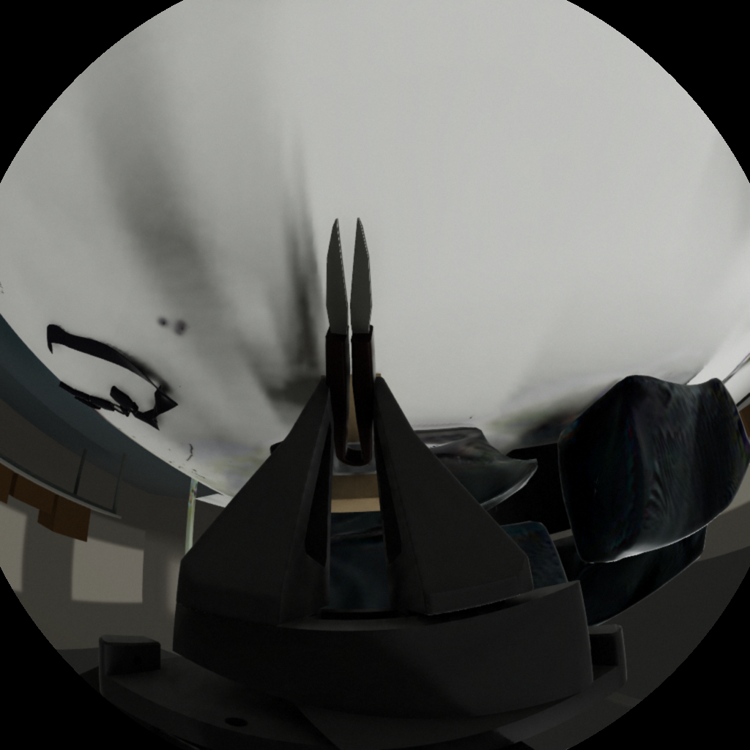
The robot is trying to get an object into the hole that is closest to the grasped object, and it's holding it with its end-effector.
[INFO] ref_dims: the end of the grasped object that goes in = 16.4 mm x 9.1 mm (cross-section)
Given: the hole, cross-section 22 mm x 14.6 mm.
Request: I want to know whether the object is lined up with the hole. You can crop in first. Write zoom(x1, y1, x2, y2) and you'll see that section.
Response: zoom(250, 360, 420, 530)
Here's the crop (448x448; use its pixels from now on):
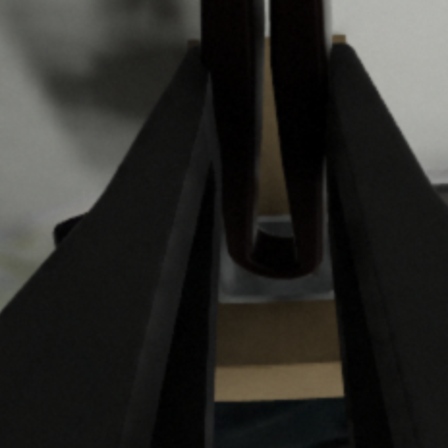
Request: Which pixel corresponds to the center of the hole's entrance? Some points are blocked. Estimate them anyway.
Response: (277, 257)
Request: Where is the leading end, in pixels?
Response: (278, 263)
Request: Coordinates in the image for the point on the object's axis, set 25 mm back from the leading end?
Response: (273, 184)
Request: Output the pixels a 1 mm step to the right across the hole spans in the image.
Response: 5.4
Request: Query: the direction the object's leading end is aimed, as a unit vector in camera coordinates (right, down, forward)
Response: [-0.03, 0.72, 0.69]
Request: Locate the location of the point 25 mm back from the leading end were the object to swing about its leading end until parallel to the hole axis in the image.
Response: (274, 210)
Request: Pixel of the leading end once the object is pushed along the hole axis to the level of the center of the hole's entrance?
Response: (278, 269)
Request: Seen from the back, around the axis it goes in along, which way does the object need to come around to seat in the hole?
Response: Counterclockwise
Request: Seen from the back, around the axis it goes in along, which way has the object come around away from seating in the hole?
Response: Clockwise
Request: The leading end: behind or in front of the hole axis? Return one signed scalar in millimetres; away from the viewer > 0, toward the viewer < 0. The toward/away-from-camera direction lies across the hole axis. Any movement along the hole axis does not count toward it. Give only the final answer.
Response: -2.4
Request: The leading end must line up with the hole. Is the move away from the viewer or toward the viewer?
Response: Away
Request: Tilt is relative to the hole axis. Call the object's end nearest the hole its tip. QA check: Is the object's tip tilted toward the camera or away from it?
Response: The tip is tilted 10° toward the camera.
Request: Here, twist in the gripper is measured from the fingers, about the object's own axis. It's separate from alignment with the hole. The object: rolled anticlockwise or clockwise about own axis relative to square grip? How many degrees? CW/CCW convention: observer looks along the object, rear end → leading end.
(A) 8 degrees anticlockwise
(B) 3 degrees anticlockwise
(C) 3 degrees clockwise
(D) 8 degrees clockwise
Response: D
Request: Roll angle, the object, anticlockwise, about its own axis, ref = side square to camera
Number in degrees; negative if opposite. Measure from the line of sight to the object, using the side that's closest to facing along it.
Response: -10
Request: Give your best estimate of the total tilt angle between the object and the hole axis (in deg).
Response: 10
